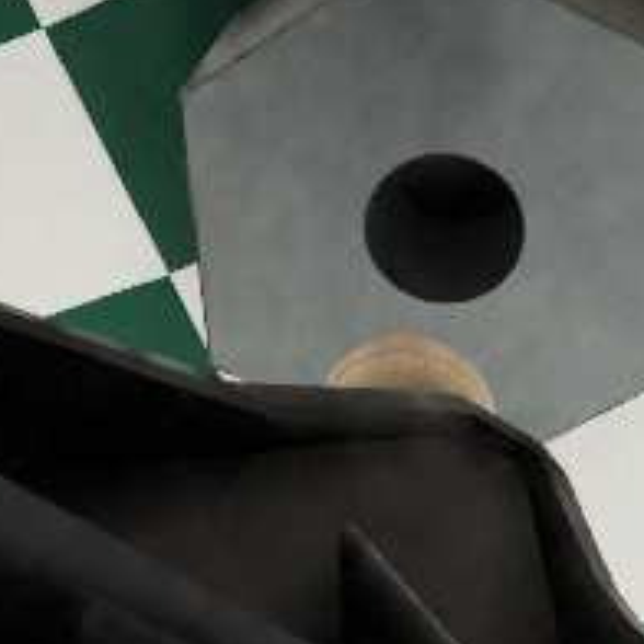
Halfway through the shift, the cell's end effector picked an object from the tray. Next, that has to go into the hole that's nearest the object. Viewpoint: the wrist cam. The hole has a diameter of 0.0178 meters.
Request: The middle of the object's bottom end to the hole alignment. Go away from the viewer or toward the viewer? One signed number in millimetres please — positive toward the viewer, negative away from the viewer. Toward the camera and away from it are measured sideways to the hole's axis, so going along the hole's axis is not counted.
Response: 8
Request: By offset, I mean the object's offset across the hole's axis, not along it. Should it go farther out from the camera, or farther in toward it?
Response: Farther in toward the camera, 8 mm.
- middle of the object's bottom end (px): (407, 411)
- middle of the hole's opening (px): (443, 230)
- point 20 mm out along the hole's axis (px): (427, 302)
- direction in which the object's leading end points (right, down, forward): [0.19, -0.44, 0.88]
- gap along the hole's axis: 30 mm
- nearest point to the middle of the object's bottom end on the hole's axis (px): (417, 342)
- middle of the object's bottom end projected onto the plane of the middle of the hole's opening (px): (434, 292)
